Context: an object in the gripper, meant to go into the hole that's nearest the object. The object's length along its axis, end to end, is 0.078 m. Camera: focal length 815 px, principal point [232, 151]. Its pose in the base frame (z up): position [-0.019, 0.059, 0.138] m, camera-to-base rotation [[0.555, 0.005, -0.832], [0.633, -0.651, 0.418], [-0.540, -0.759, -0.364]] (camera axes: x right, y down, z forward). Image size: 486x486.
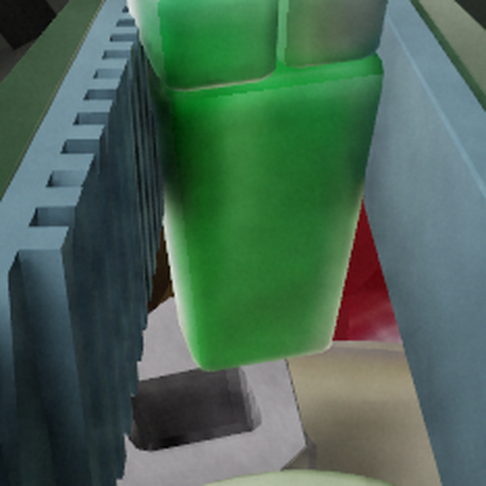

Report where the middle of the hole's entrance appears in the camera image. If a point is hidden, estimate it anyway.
[188, 406]
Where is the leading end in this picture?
[254, 337]
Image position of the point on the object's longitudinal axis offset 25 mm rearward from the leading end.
[258, 260]
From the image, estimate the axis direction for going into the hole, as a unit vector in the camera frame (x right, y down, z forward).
[0.07, 0.59, 0.81]
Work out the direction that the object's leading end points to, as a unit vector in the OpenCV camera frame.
[0.00, 0.58, 0.81]
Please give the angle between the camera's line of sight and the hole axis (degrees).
20
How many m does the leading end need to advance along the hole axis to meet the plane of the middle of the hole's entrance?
0.0280 m
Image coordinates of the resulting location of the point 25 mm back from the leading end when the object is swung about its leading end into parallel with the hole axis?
[245, 260]
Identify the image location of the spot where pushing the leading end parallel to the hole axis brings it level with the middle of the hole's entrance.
[261, 398]
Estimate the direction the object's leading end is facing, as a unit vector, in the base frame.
[-0.67, -0.04, -0.74]
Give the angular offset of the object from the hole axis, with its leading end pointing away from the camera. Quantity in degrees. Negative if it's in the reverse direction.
+1
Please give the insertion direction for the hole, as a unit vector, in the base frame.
[-0.63, 0.00, -0.78]
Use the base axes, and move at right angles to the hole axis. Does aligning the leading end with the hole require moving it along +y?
No
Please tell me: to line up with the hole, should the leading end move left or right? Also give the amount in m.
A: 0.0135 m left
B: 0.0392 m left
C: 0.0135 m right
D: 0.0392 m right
A
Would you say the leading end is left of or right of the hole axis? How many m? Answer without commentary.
0.0135 m right
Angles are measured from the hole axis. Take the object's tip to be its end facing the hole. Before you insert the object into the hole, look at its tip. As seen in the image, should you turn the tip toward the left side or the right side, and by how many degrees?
The right side, 4 degrees
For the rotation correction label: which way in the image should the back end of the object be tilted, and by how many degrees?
Left, 4°
